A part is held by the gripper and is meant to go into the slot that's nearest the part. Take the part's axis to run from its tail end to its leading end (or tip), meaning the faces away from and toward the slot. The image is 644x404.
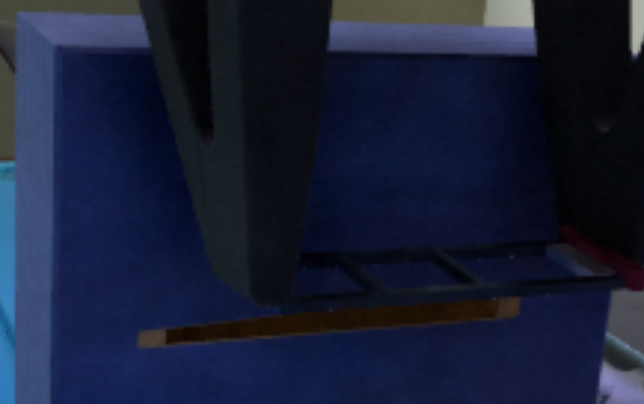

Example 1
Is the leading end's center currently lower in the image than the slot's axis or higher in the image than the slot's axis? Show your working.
Leading end at (412, 243), slot at (342, 315)
Gap along the axis ≈ 10.7 mm
Pushed straight in, it lands at (374, 215)
Its miss has a component of 94.4 px toward the top of the picture
Scale that way ≈ 8.05 px/mm
Offset = 94.4 / 8.05 = 11.7 mm
So: Higher
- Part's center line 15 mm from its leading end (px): (474, 288)
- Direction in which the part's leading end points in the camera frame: [-0.46, -0.31, 0.83]
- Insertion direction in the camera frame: [-0.46, -0.30, 0.83]
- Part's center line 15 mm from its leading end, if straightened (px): (475, 287)
